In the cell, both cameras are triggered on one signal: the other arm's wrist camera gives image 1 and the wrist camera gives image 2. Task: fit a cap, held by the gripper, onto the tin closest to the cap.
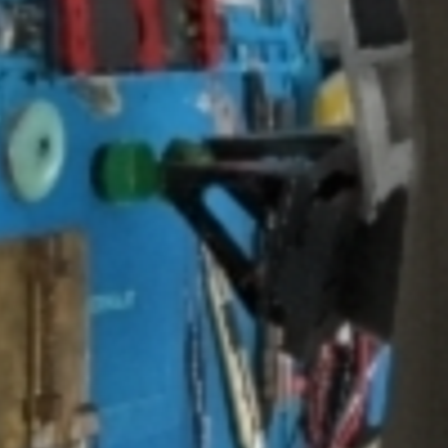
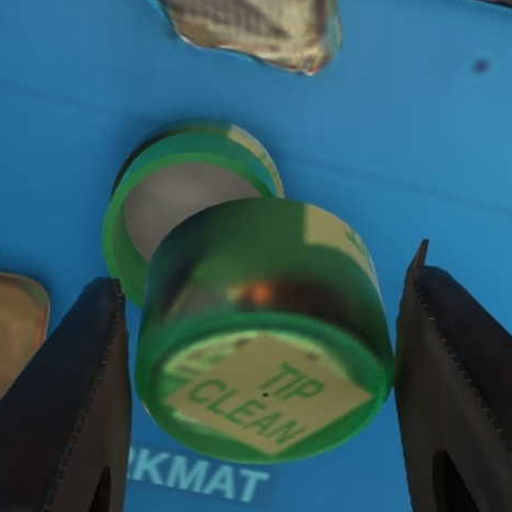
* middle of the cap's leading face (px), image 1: (170,170)
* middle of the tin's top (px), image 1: (143,170)
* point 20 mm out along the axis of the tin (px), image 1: (178,167)
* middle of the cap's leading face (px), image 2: (260,288)
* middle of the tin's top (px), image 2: (194,242)
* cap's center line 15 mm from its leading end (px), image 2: (264,380)
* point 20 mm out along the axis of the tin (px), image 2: (187,302)
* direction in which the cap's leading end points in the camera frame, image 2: [-0.02, -0.59, 0.81]
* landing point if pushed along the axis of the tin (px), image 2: (257,260)
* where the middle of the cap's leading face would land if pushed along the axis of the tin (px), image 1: (154,171)

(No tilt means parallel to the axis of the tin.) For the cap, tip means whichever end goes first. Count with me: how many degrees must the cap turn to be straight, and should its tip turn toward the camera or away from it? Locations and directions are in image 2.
19.6 degrees, away from the camera.

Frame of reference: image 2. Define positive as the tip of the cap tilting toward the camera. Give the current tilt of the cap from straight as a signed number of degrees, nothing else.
19.6

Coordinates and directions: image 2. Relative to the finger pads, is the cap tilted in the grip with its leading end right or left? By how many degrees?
left, 0.3 degrees

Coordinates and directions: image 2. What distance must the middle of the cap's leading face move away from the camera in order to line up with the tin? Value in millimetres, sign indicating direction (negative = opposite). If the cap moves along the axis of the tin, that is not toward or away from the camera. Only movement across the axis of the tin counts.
-2.9

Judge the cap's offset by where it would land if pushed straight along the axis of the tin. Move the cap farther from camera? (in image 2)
No
